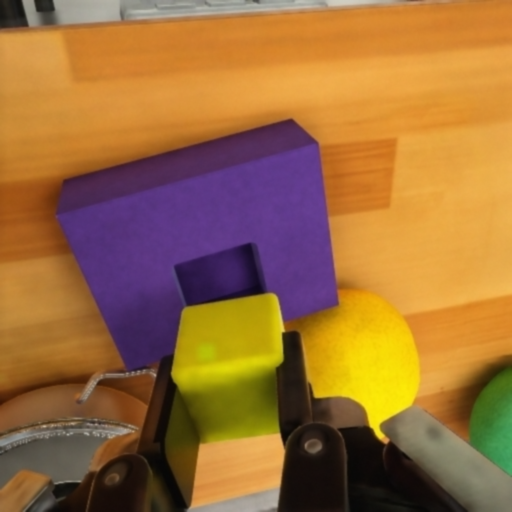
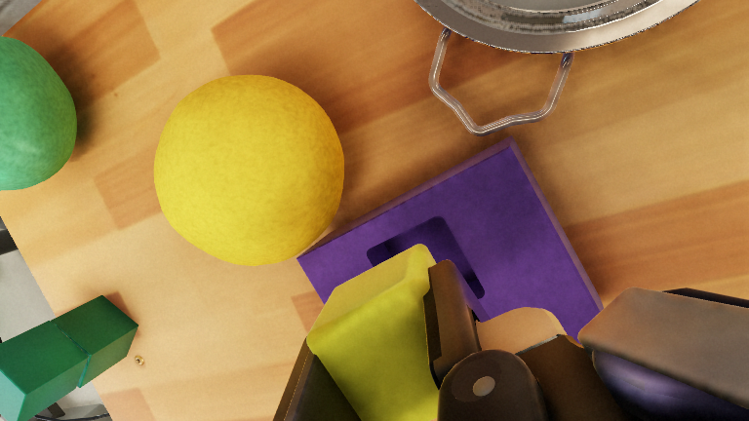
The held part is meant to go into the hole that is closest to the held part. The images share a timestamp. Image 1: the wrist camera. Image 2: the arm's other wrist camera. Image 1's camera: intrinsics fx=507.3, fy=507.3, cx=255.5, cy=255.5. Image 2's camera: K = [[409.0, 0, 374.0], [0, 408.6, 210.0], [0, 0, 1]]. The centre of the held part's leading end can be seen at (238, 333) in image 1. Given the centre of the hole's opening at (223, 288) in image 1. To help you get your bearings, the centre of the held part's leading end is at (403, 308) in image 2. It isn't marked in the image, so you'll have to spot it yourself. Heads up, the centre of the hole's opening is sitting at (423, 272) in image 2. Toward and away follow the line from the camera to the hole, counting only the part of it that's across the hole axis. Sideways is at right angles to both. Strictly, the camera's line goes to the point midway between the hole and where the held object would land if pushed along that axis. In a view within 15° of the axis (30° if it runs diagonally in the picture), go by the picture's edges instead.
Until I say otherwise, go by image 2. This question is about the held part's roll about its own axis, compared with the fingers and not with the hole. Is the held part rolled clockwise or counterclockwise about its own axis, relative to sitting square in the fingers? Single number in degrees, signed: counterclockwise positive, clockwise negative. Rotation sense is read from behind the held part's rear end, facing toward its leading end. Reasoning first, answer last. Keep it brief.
Across its leading end, its midline runs from (358, 330) to (449, 285)
Square in the fingers, that would run from (359, 332) to (448, 283)
So it's rolled about 2° clockwise
Final answer: -2

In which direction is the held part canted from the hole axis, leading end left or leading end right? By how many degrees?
9° left

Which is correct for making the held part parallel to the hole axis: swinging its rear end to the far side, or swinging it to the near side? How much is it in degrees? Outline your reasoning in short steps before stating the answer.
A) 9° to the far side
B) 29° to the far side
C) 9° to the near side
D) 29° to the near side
Leading end at (403, 308)
20 mm back along its center line: (398, 346)
If it were straight, that would be at (380, 350)
The difference has a component of 11.7 px to the near side
At about 3.55 px/mm, that's 11.7 / 3.55 = 3.3 mm
Its rear end leans asin(3.3 / 20) = 9° that way, so its leading end points to the far side
Final answer: A
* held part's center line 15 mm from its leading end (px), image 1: (237, 367)
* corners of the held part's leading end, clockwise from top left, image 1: (181, 304), (275, 289), (290, 360), (204, 373)
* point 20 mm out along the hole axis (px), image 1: (234, 322)
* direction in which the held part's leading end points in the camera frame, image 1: [-0.02, -0.52, 0.85]
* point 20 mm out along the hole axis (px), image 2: (408, 301)
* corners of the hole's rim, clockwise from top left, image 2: (363, 251), (441, 213), (487, 295), (407, 325)
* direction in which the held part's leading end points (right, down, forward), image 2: [0.12, -0.19, 0.97]
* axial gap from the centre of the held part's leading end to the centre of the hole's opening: 25.0 mm
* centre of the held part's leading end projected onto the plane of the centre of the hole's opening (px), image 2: (422, 271)
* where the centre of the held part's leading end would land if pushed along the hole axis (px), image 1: (223, 289)
